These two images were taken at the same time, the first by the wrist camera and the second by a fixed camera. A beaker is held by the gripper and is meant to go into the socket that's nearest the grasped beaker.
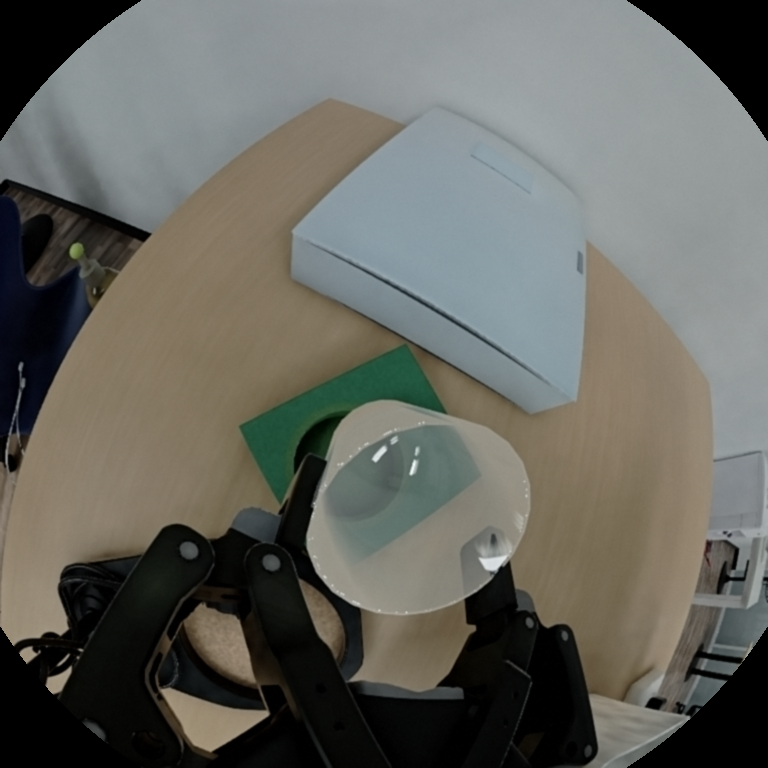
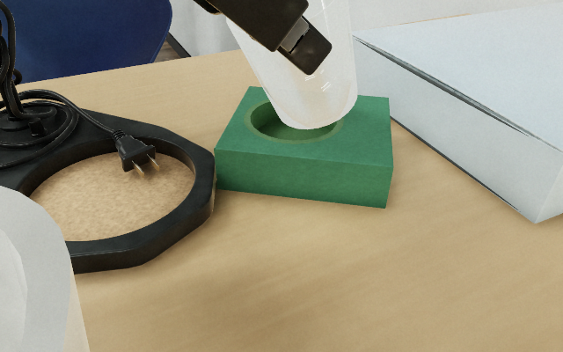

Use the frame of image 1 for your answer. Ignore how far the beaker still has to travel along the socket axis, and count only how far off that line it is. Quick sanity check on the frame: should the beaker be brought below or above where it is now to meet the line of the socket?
Below
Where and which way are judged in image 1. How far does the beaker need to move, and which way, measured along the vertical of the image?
6 mm toward the bottom
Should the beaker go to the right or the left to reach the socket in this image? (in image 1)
The left
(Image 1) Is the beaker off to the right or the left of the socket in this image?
The right
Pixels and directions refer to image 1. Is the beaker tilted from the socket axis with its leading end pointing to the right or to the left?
Right
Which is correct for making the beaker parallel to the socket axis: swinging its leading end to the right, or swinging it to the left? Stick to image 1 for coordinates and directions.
Left
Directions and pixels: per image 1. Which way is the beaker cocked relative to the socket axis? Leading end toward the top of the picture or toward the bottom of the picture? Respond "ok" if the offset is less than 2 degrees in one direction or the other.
Up
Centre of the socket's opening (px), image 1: (350, 466)
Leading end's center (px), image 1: (385, 454)
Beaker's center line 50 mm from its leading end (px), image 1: (406, 493)
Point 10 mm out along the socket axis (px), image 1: (353, 465)
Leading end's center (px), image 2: (316, 99)
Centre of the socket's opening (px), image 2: (293, 117)
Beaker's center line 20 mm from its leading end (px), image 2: (309, 78)
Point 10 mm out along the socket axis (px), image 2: (294, 105)
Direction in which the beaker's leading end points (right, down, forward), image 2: [0.30, 0.63, 0.72]
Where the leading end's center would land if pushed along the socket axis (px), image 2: (315, 121)
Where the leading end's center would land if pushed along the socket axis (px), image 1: (376, 456)
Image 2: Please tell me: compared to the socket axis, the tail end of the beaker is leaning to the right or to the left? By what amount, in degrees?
Left, 17 degrees
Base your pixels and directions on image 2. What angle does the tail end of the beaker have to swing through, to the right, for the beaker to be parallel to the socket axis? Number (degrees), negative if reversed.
17
